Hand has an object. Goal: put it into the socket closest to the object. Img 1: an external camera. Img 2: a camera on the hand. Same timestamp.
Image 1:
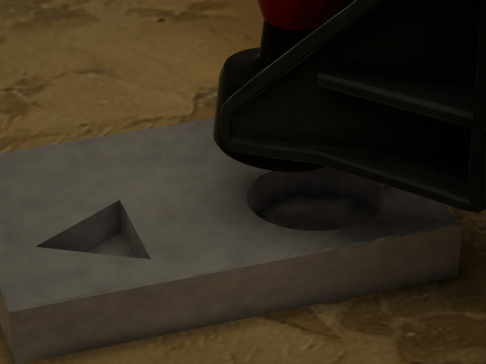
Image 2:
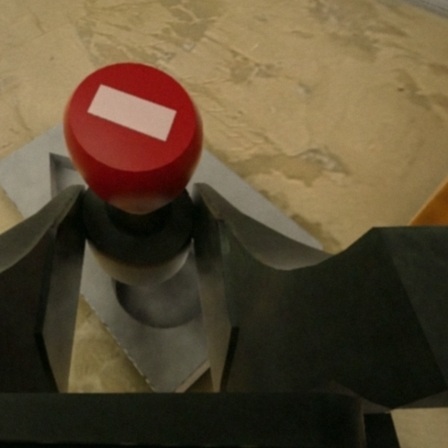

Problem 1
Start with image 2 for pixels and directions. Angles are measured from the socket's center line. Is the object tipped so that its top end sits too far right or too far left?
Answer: right

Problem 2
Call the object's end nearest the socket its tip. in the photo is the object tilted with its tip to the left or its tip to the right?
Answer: left

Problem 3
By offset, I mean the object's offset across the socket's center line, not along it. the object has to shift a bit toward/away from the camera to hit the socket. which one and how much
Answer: toward, 9.7 mm

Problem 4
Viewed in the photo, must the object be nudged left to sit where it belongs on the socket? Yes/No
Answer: No

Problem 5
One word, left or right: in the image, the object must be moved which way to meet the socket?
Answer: right

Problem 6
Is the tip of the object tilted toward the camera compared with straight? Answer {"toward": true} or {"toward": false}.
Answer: {"toward": false}

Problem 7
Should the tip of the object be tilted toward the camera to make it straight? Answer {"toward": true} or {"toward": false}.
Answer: {"toward": true}
